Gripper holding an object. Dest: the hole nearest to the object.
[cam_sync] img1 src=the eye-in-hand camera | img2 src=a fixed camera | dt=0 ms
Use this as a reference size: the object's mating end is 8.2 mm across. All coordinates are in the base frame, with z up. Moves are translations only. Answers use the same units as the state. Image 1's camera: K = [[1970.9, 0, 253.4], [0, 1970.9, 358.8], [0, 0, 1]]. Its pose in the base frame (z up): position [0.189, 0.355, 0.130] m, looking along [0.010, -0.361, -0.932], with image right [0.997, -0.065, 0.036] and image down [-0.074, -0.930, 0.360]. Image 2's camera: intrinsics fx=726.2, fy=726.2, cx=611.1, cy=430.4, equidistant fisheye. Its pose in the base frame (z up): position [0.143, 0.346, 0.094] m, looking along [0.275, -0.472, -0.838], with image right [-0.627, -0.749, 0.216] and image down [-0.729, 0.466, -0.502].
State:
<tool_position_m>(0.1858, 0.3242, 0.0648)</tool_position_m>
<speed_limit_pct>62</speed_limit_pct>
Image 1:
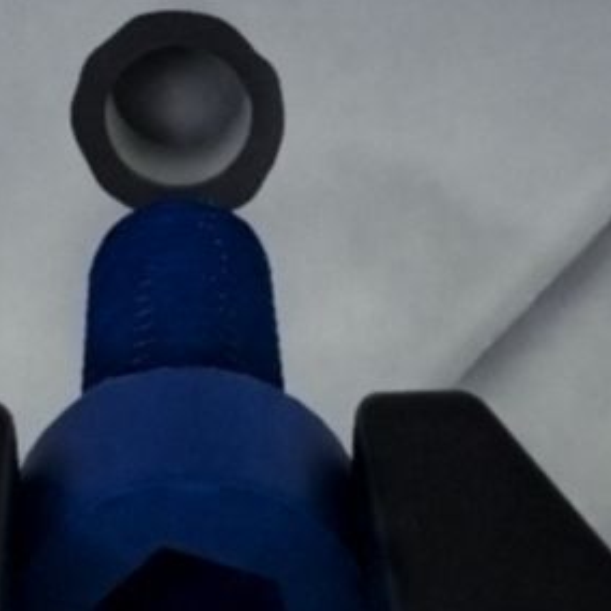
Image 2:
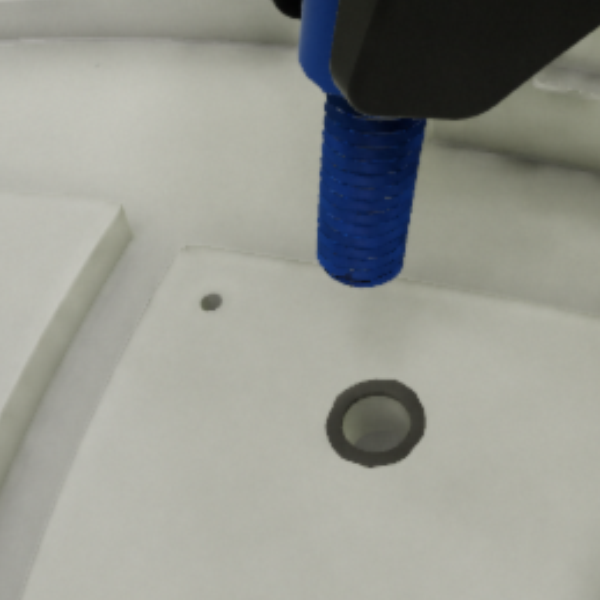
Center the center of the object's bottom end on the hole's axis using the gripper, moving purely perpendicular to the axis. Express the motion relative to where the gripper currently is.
(0.0000, -0.0001, 0.0000)
